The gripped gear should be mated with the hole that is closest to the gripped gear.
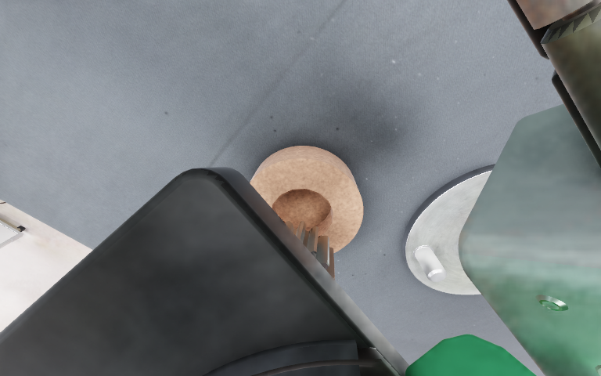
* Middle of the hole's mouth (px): (301, 216)
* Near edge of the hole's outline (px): (304, 188)
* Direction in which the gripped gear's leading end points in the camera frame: [0.12, -0.29, 0.95]
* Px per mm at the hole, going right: 1.4
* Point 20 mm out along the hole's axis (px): (300, 234)
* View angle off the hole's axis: 36 degrees
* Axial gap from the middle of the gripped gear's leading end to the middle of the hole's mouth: 31.0 mm
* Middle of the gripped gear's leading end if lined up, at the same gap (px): (299, 246)

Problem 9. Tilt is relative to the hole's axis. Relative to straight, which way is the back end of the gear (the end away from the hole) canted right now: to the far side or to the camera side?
Camera side

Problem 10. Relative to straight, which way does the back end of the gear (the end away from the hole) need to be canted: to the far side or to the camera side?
Far side

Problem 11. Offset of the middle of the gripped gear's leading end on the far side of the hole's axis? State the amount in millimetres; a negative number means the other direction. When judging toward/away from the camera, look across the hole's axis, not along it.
4.3

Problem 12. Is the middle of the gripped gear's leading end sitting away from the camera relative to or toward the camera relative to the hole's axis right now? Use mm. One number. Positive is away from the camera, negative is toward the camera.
4.3

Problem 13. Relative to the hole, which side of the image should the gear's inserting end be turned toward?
Left

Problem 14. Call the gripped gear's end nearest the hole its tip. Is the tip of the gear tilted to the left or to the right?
The tip is tilted to the right.
